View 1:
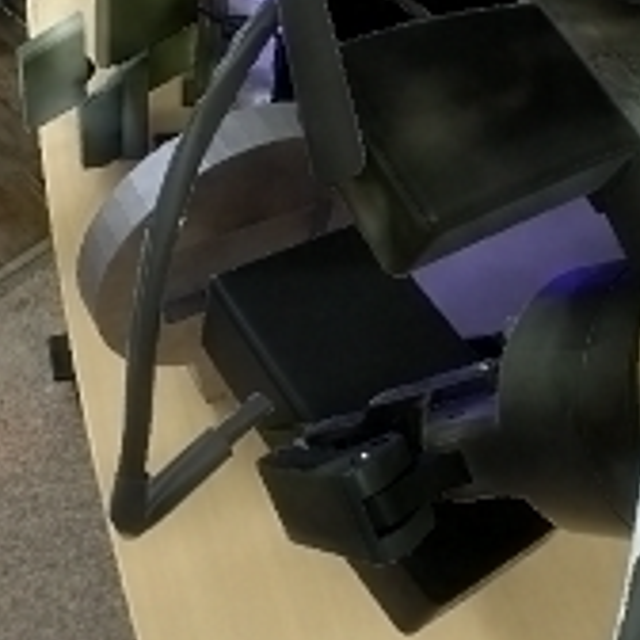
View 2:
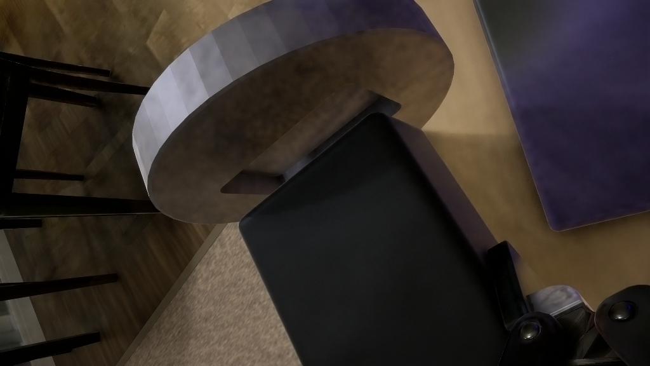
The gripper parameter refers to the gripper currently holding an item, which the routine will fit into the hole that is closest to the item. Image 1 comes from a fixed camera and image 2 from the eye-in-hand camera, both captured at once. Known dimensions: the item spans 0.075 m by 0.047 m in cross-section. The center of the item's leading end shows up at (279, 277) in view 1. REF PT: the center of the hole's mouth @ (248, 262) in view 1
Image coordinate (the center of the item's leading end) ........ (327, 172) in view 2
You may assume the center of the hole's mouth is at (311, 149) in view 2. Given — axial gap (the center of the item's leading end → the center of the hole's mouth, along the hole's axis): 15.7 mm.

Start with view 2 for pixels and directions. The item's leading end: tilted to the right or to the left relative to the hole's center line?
left
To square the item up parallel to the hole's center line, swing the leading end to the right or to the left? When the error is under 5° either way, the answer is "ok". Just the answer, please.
ok
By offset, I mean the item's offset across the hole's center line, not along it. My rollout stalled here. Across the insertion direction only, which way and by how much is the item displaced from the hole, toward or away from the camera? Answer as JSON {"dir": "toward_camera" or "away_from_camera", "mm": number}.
{"dir": "toward_camera", "mm": 7.7}
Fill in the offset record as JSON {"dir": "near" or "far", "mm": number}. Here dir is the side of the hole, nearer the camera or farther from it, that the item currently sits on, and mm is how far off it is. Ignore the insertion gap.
{"dir": "near", "mm": 7.7}
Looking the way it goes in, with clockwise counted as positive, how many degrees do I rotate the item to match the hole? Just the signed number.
-3
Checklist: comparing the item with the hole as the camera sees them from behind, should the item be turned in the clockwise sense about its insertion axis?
No
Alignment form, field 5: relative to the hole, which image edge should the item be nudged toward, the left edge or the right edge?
Left edge
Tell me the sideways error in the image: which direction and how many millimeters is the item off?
Right, 1.9 mm
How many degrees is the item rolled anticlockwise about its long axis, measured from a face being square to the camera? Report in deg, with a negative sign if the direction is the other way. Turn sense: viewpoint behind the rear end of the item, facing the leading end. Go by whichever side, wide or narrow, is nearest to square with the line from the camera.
24
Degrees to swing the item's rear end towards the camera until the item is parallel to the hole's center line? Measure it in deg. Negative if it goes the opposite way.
1
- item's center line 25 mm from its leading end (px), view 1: (313, 323)
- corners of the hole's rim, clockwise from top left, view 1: (166, 254), (335, 196), (317, 268), (164, 327)
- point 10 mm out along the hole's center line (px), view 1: (260, 279)
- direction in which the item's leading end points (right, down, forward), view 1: [-0.59, -0.68, 0.45]
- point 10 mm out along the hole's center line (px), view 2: (321, 168)
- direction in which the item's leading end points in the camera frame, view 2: [-0.46, -0.83, 0.31]
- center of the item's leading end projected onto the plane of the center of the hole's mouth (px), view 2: (312, 140)
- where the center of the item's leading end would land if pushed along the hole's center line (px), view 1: (261, 249)
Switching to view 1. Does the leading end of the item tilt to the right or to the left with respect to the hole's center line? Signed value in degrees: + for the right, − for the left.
-1
